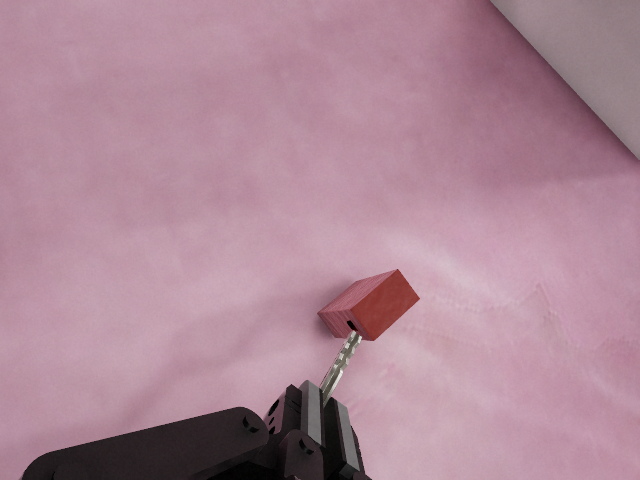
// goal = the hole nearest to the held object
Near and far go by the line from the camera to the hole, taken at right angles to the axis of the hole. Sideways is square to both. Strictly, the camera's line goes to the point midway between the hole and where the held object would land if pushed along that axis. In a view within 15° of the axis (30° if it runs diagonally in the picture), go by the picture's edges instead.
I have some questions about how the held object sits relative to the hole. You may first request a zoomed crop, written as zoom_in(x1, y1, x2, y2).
zoom_in(290, 250, 420, 380)
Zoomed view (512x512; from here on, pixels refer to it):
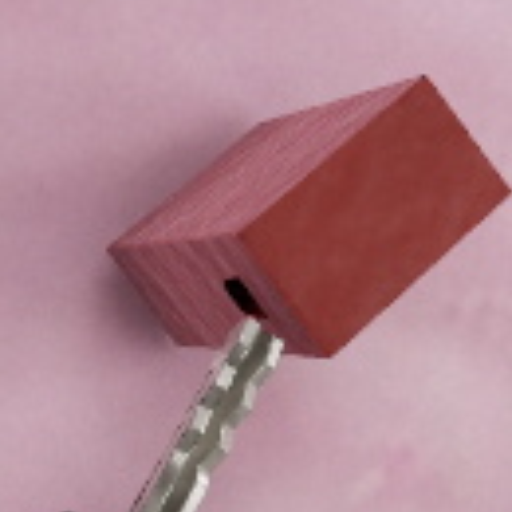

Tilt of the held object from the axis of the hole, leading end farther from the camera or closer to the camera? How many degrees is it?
0 degrees

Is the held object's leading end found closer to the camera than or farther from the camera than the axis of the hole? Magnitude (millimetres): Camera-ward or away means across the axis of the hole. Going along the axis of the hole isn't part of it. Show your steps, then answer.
Leading end at [259, 327], hole at [242, 298]
Gap along the axis ≈ 2.8 mm
Pushed straight in, it lands at [278, 310]
Its miss has a component of 19.1 px closer to the camera
Scale that way ≈ 2.6 px/mm
Offset = 19.1 / 2.6 = 7.3 mm
Answer: Closer, 7.3 mm

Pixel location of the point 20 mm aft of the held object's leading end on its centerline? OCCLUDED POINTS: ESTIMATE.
[167, 494]

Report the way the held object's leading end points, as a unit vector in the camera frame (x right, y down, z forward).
[0.51, -0.76, 0.41]

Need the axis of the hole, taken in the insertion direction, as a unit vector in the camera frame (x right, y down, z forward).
[0.75, -0.56, 0.35]

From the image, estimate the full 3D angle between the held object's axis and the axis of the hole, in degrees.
18 degrees
